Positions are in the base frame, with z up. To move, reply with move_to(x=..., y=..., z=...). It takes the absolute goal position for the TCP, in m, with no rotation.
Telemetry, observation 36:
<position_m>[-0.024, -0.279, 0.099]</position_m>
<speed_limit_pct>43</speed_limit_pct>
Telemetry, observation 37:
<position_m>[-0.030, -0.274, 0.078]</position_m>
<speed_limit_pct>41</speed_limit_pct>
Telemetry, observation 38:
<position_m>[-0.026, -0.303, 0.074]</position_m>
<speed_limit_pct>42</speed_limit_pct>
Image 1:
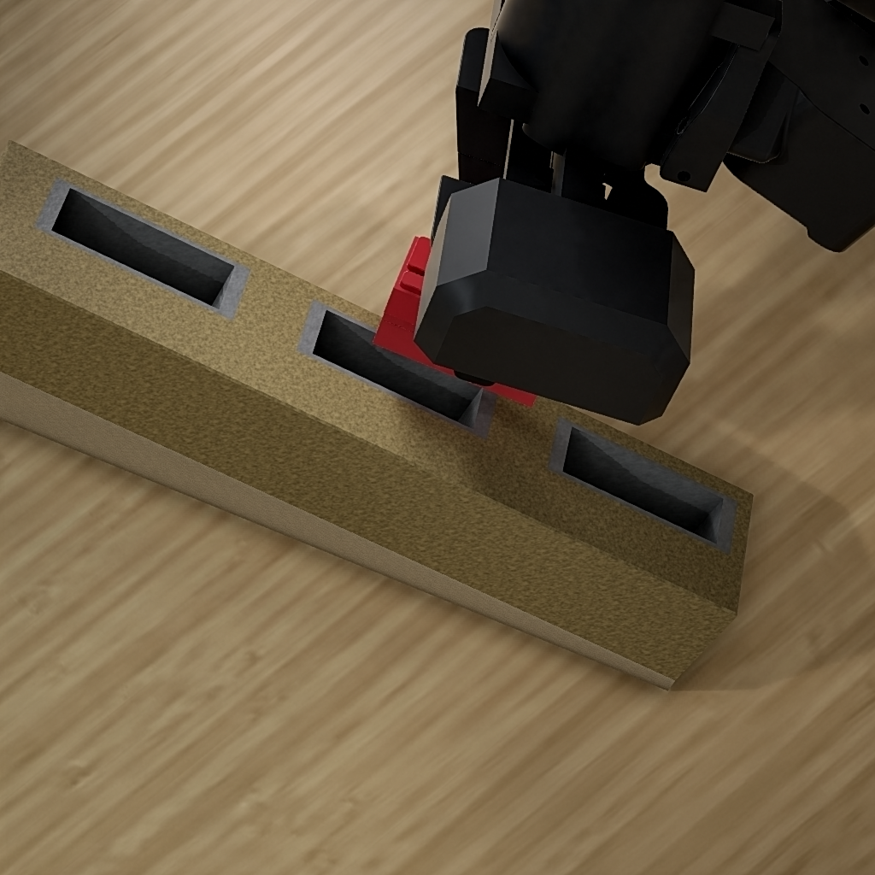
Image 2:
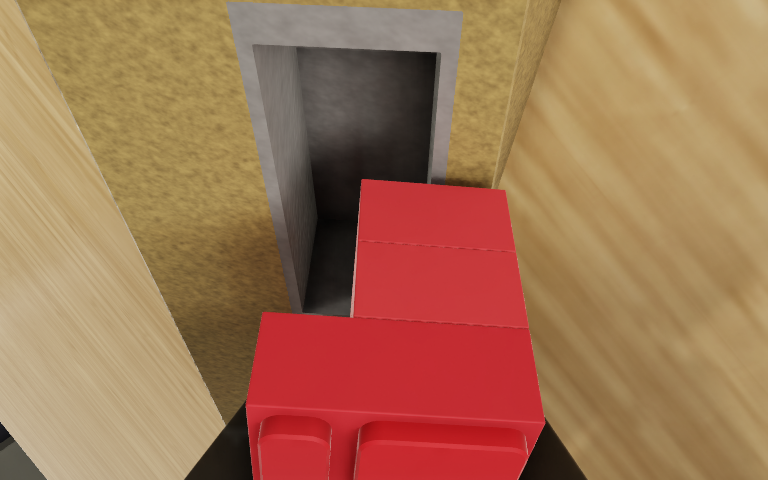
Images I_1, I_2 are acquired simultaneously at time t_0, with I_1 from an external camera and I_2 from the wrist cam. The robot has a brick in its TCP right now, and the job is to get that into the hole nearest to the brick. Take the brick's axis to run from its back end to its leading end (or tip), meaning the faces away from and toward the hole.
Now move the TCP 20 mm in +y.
move_to(x=-0.026, y=-0.283, z=0.074)

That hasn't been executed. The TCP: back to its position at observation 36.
move_to(x=-0.024, y=-0.279, z=0.099)
